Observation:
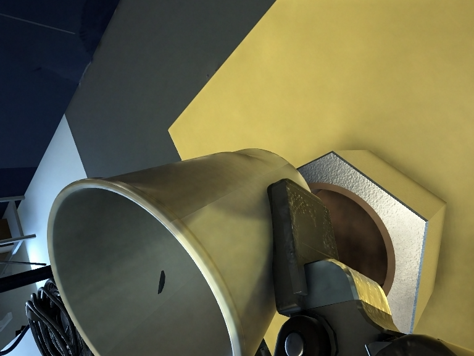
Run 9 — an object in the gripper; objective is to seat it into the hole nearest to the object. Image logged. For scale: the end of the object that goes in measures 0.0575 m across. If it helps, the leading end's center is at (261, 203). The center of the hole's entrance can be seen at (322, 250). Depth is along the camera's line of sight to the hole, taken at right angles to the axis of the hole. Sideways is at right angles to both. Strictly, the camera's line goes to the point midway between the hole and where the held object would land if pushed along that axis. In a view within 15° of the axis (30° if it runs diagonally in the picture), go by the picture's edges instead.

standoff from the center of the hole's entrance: 35.6 mm
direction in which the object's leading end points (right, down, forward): [0.52, -0.29, 0.81]
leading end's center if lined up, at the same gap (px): (284, 272)
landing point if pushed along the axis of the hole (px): (301, 194)
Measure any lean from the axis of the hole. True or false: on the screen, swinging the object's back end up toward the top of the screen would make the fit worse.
False
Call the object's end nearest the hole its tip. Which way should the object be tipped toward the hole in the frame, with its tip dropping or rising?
dropping
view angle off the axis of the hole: 29.9°
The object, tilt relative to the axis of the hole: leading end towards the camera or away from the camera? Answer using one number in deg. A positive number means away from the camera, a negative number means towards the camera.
+1.3
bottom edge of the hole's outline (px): (349, 312)
